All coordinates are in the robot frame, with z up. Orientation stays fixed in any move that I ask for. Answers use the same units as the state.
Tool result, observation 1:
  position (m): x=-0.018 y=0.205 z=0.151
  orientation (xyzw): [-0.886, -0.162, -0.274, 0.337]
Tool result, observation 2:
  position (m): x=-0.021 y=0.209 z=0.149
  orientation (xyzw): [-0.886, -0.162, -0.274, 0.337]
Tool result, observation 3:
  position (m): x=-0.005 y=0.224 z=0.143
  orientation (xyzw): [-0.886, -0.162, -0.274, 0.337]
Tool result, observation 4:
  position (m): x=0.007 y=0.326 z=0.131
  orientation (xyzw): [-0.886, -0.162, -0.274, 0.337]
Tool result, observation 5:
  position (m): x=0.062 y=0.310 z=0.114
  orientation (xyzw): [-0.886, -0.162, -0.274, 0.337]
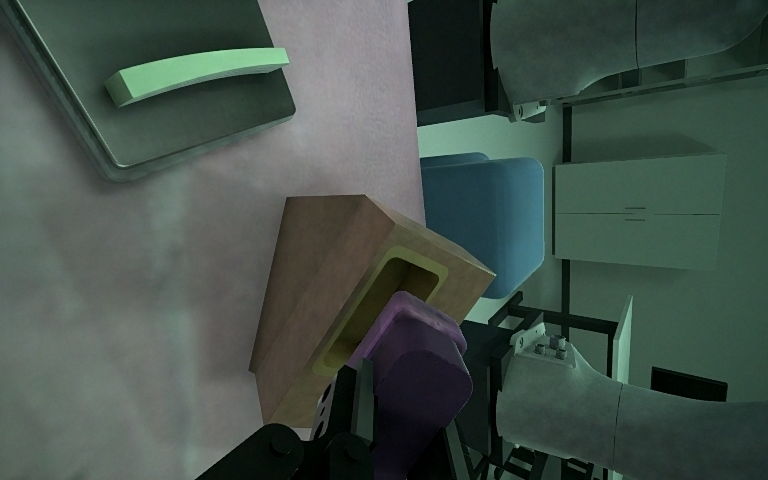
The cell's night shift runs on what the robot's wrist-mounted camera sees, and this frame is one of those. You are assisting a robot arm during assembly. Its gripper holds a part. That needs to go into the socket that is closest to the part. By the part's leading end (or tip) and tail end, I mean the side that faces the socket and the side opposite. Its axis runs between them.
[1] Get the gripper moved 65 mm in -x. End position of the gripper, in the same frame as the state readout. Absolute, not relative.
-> x=-0.003 y=0.310 z=0.114
